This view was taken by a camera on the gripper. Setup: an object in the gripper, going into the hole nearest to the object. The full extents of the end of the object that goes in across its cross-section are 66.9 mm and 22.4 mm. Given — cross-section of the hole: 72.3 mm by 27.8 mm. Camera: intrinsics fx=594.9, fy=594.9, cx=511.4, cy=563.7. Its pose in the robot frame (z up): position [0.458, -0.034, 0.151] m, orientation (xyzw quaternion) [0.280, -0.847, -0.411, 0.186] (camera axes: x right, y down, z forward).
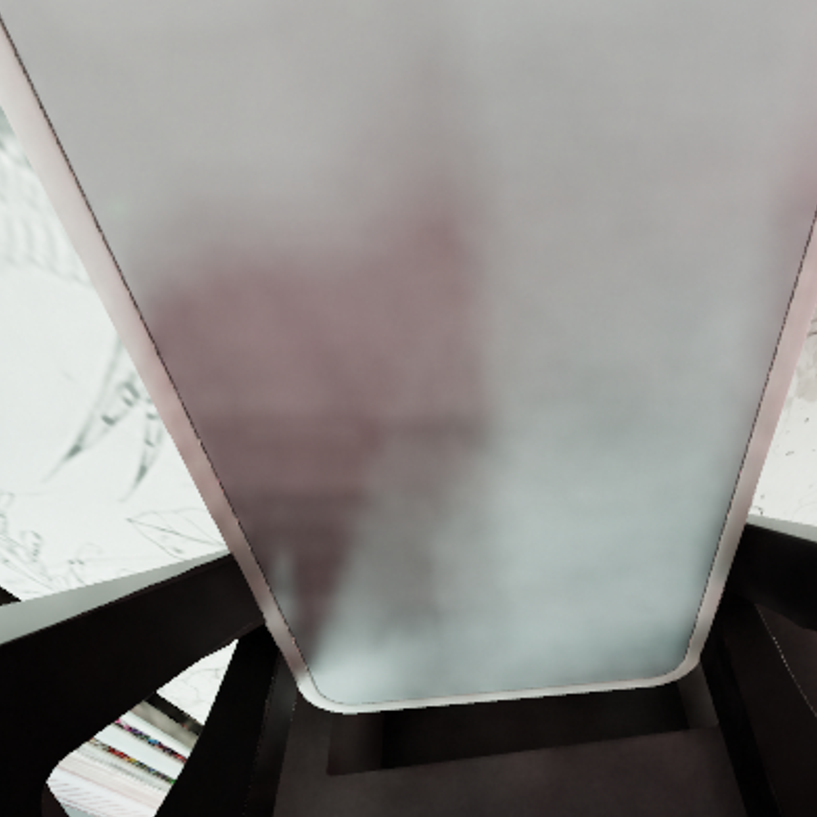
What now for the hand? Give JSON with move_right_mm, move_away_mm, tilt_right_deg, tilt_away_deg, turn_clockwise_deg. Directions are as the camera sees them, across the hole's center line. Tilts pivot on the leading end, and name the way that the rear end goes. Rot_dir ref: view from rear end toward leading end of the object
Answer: {"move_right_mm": -0.1, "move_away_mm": -2.9, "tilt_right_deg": -9, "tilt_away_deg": -6, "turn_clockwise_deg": 1}

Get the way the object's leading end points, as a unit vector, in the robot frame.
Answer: [-0.64, 0.76, 0.14]

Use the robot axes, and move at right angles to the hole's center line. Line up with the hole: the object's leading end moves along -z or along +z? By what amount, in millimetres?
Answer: +z, 3 mm

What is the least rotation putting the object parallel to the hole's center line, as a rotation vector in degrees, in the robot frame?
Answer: [-5, -6, 8]
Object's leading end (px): [501, 650]
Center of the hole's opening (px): [511, 681]
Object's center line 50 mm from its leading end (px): [484, 416]
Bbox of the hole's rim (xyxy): [325, 594, 719, 777]
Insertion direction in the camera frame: [0.15, 0.58, 0.80]
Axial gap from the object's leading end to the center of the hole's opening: 8 mm
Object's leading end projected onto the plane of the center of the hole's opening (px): [507, 668]
